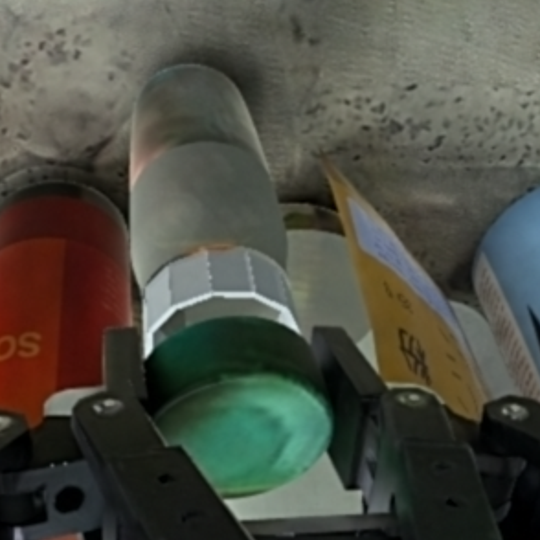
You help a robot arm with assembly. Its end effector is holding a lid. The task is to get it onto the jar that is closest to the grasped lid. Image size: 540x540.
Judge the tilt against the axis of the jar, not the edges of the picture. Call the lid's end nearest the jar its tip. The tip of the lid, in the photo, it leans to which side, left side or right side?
left

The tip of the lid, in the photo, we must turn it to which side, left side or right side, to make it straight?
right

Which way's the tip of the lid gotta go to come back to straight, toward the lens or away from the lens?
Toward

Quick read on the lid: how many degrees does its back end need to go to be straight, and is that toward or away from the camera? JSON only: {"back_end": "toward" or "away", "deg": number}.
{"back_end": "away", "deg": 6.2}
